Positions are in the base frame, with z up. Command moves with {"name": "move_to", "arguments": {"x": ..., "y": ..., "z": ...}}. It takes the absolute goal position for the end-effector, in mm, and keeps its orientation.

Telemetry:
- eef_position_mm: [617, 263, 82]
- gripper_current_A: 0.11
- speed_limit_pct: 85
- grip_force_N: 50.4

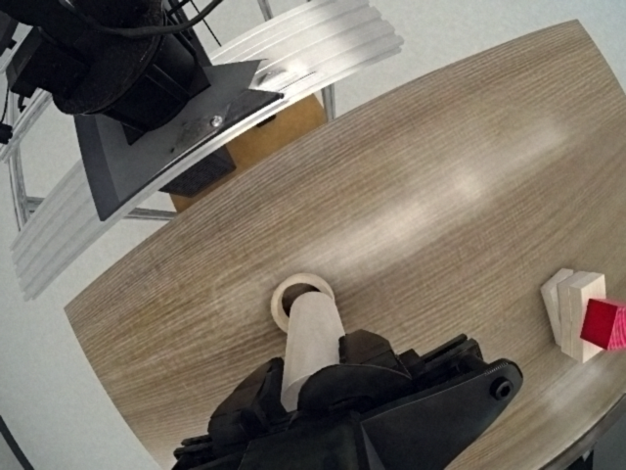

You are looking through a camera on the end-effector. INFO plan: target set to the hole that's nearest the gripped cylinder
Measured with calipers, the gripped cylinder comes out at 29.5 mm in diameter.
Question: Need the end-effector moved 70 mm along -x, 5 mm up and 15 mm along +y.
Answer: {"name": "move_to", "arguments": {"x": 547, "y": 278, "z": 87}}
